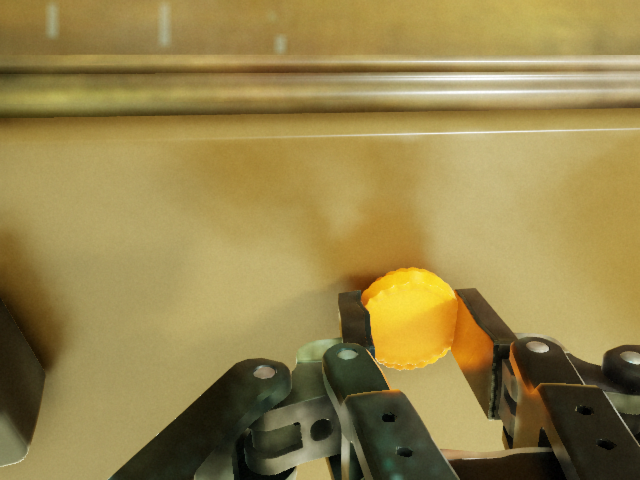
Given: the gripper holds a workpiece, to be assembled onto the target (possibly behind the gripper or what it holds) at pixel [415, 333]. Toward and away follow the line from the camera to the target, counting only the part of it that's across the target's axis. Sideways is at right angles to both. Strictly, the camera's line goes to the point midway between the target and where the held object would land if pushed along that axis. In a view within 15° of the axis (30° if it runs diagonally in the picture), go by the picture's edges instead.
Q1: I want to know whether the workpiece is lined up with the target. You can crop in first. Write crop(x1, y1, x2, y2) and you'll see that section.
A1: crop(290, 140, 540, 390)
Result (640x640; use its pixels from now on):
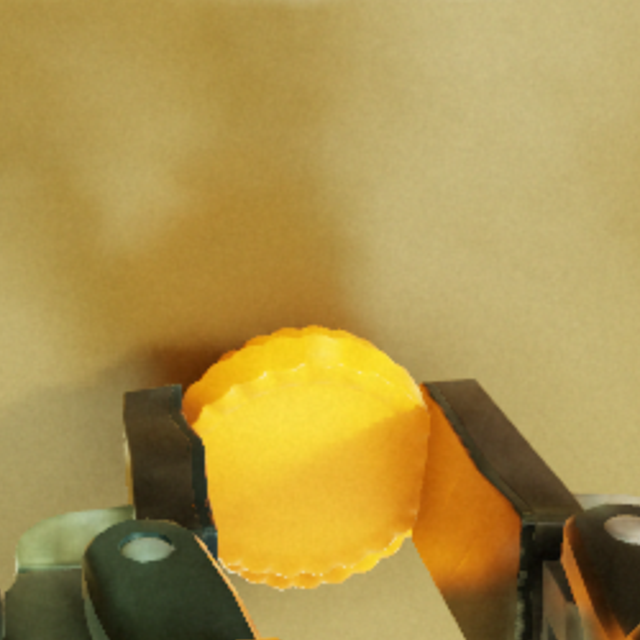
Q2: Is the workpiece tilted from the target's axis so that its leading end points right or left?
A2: Right
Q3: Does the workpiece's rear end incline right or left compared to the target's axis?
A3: Left
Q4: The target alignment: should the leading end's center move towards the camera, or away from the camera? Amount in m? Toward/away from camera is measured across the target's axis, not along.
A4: 0.012 m away
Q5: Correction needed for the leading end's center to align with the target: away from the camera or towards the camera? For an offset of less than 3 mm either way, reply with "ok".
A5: Away
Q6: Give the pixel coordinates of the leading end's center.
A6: (296, 441)
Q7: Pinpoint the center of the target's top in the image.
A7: (320, 494)
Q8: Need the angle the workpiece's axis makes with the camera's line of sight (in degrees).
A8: 40
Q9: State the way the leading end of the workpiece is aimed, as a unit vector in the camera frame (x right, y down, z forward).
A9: [-0.03, -0.51, 0.86]
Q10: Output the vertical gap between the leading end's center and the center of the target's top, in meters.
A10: 0.003
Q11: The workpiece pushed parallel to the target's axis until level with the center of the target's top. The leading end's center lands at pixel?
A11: (289, 428)
